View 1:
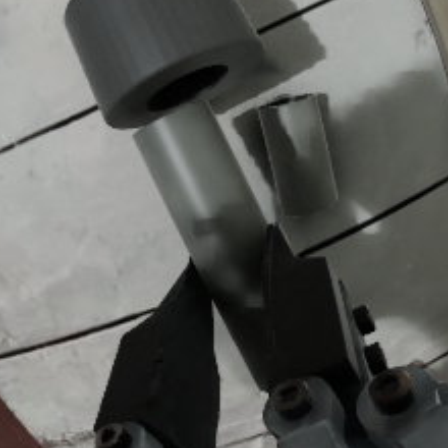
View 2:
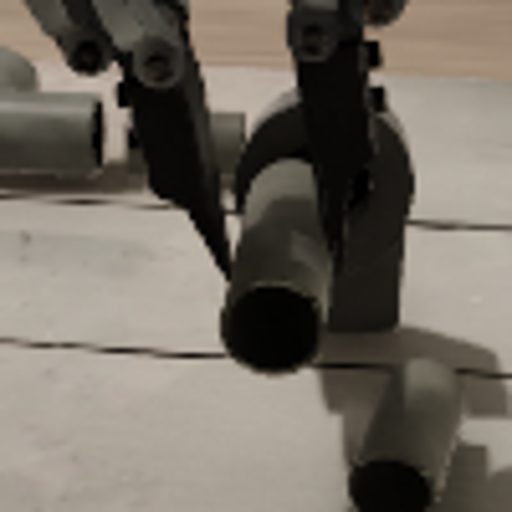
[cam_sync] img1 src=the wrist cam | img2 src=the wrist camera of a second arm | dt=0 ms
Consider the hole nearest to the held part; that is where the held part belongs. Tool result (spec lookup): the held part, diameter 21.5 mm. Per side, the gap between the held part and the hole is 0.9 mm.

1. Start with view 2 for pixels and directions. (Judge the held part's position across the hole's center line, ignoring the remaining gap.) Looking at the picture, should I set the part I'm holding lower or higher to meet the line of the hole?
higher
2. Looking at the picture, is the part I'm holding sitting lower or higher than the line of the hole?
lower
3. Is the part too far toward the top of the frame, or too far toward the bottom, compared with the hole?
Too far toward the bottom
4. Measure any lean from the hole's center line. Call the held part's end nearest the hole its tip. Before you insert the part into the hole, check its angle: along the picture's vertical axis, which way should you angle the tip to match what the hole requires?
Down
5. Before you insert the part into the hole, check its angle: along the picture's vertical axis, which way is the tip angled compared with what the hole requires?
Up
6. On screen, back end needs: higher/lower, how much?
Higher, 7°
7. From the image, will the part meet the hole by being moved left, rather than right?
No
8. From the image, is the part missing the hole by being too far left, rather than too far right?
Yes
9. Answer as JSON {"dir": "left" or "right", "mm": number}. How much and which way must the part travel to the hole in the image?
{"dir": "right", "mm": 8}
